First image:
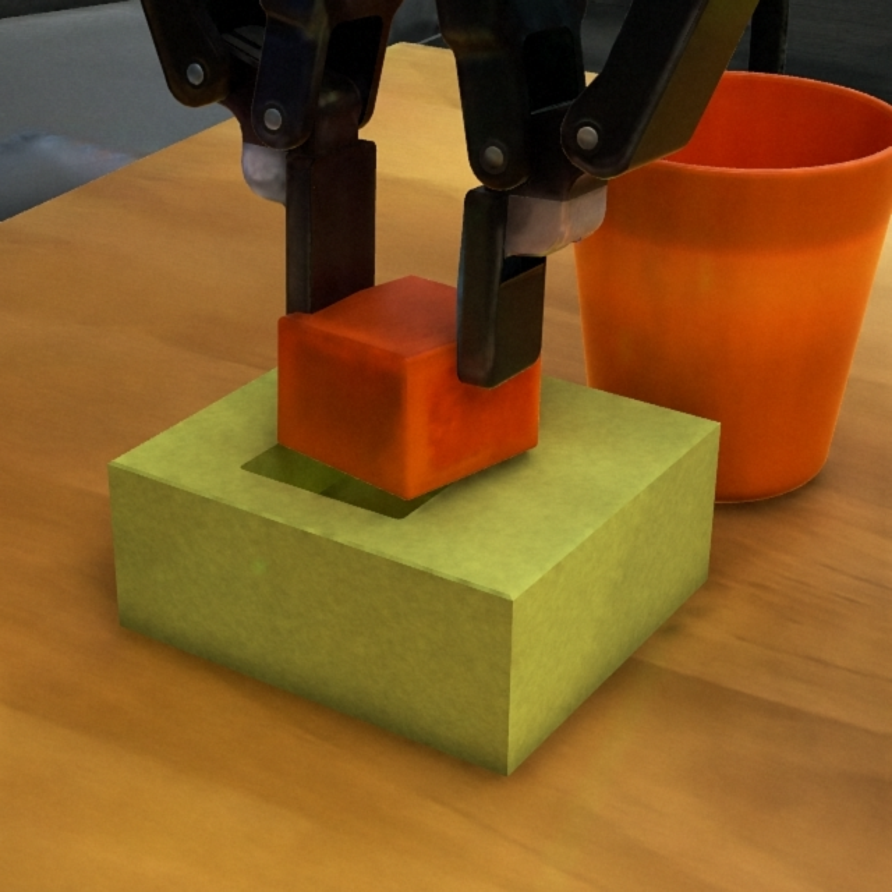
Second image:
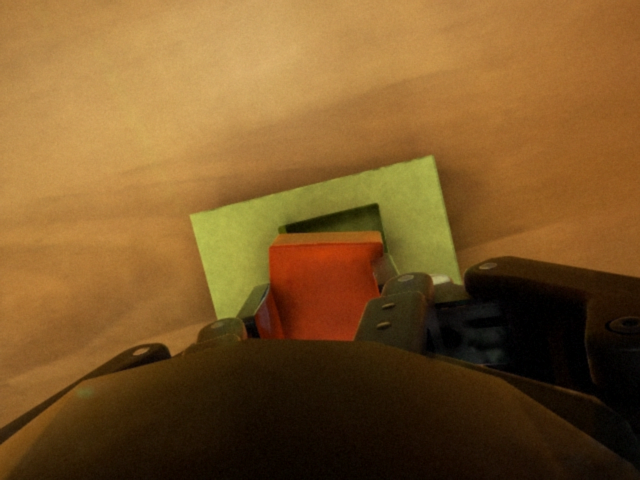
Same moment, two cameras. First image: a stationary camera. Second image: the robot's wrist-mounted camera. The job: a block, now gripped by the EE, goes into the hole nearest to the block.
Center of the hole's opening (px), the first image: (373, 456)
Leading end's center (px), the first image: (407, 445)
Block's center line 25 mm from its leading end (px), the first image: (407, 327)
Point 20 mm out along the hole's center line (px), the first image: (373, 363)
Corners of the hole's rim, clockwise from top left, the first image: (237, 468), (349, 398), (505, 444), (401, 521)
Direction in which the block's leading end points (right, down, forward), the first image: [-0.01, 0.91, 0.41]
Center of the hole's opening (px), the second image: (338, 264)
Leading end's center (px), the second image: (330, 281)
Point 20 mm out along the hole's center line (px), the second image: (336, 274)
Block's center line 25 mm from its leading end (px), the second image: (327, 298)
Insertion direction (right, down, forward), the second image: [0.08, -0.12, 0.99]
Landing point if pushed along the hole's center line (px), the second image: (330, 280)
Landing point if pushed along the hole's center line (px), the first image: (407, 451)
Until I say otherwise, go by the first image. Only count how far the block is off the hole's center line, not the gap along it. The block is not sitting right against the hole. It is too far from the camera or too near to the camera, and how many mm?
Too far from the camera, by 1.8 mm.
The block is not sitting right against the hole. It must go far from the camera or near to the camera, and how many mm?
Near to the camera, by 1.8 mm.
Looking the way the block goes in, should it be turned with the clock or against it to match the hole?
Against it
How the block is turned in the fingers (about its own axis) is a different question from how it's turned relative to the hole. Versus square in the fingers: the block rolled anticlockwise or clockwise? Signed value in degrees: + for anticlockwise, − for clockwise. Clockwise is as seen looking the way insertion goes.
-13
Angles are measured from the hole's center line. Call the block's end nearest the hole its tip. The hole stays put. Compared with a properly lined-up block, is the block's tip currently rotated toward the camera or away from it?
The tip is rotated 3° toward the camera.
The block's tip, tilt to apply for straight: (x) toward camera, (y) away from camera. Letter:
y
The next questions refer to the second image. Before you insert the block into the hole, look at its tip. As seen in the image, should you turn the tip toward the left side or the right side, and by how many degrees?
The right side, 2 degrees
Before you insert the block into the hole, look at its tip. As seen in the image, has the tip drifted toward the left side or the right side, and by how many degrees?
The left side, 2 degrees
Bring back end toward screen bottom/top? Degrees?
Toward screen top, 2°
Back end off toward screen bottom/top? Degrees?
Toward screen bottom, 2°
